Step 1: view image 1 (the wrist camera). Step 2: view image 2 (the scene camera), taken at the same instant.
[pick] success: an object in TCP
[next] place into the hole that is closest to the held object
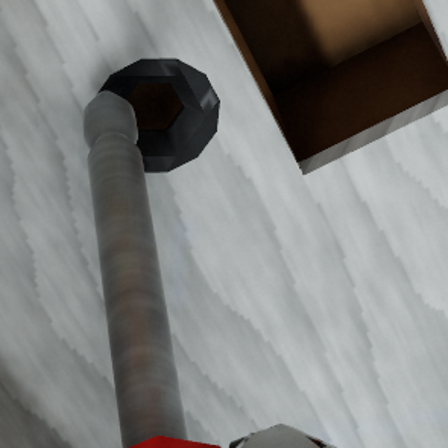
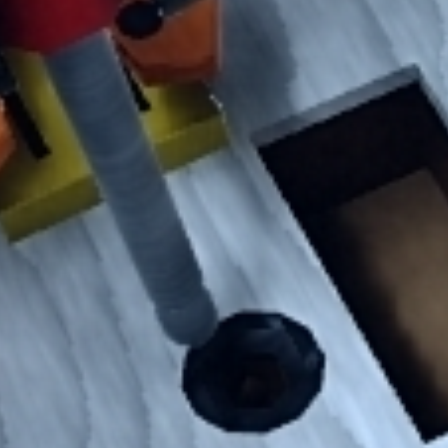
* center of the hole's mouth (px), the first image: [155, 116]
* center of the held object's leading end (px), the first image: [105, 98]
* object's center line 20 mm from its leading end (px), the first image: [129, 266]
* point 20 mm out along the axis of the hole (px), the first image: [193, 264]
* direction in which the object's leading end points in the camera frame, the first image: [-0.10, -0.70, 0.71]
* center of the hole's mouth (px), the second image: [253, 371]
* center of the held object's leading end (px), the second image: [197, 338]
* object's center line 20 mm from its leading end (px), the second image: [133, 187]
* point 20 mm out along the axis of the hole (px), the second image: [207, 202]
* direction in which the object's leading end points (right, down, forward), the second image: [0.06, 0.36, 0.93]
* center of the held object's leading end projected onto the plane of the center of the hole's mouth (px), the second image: [199, 344]
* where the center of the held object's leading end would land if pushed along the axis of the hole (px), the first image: [104, 93]
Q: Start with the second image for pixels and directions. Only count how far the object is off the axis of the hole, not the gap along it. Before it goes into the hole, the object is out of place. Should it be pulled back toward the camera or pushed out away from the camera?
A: Pulled back
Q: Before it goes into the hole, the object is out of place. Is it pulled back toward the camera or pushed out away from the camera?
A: Pushed out
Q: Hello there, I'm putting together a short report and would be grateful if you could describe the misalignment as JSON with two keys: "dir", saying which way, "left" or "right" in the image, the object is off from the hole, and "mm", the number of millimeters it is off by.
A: {"dir": "left", "mm": 3.1}
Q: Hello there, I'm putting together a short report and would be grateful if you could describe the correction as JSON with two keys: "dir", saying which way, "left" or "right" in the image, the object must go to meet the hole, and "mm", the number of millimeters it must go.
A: {"dir": "right", "mm": 3.1}
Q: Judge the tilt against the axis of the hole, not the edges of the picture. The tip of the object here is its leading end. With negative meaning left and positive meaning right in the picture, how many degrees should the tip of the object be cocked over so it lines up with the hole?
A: -3°
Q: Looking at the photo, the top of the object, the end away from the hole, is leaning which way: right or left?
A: left
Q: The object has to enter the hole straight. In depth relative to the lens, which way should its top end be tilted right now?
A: Away from the lens
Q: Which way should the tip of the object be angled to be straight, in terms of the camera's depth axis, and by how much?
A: Toward the camera, 4°
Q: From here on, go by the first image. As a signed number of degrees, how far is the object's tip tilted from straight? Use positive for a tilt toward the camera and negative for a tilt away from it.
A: +4°
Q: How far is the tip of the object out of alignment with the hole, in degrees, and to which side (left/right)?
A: 2 degrees, right
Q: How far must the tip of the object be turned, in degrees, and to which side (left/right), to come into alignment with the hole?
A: 2 degrees, left
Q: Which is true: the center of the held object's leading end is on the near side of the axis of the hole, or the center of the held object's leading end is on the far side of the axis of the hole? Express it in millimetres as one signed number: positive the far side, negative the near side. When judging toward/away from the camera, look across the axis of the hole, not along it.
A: -3.1
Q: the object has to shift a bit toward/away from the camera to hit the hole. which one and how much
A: away, 3.1 mm
